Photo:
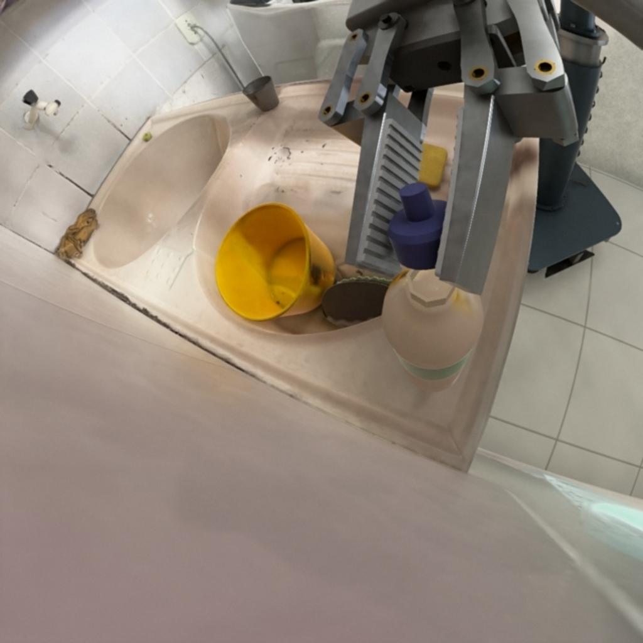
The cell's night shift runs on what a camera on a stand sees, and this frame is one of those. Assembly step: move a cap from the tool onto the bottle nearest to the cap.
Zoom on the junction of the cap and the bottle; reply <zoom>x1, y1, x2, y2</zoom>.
<zoom>360, 140, 550, 330</zoom>
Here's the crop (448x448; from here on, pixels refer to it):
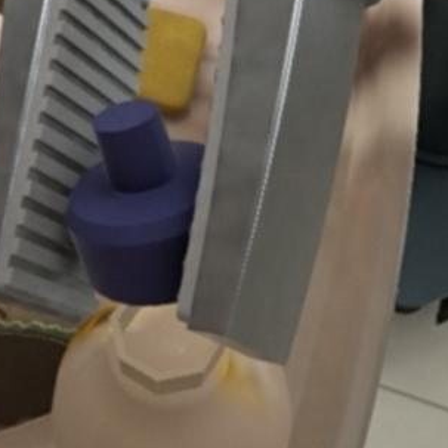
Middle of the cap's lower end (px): [167, 250]
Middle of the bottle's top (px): [167, 325]
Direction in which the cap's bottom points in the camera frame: [0.43, 0.66, 0.62]
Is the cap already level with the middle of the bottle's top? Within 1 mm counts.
No
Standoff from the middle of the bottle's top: 0.020 m
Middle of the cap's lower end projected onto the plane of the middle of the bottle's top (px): [171, 313]
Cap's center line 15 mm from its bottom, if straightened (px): [162, 189]
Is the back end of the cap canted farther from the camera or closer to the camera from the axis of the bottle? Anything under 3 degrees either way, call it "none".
Farther
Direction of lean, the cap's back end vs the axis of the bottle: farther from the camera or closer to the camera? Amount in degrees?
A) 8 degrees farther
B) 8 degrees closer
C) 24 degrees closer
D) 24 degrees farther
D
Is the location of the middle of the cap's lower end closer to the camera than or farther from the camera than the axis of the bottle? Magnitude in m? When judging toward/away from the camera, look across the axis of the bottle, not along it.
0.002 m farther
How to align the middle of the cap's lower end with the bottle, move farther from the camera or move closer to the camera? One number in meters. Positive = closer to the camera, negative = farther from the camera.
+0.002
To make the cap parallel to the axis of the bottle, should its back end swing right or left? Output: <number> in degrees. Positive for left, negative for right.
-10
